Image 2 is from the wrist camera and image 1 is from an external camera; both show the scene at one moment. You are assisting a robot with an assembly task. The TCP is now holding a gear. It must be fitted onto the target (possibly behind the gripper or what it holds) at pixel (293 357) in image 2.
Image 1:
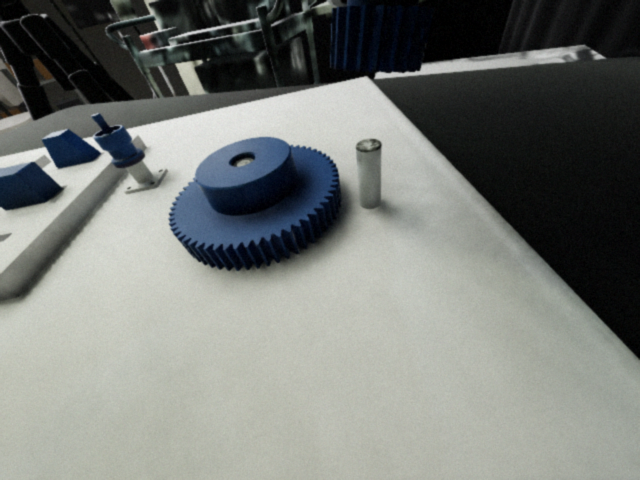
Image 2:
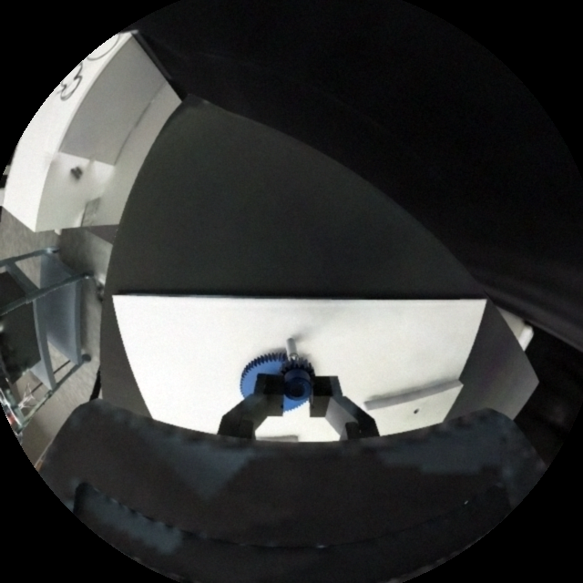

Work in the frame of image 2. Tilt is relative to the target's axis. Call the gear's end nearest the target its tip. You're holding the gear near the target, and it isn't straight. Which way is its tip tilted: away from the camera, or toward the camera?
away
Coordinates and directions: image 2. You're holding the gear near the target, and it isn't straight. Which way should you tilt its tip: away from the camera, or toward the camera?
toward
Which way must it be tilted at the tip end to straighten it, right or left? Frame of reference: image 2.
left
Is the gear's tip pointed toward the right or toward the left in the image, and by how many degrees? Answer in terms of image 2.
Toward the right, 3°
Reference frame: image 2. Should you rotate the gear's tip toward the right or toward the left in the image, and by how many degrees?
Toward the left, 3°
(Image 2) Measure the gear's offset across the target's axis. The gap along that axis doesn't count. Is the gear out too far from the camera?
No
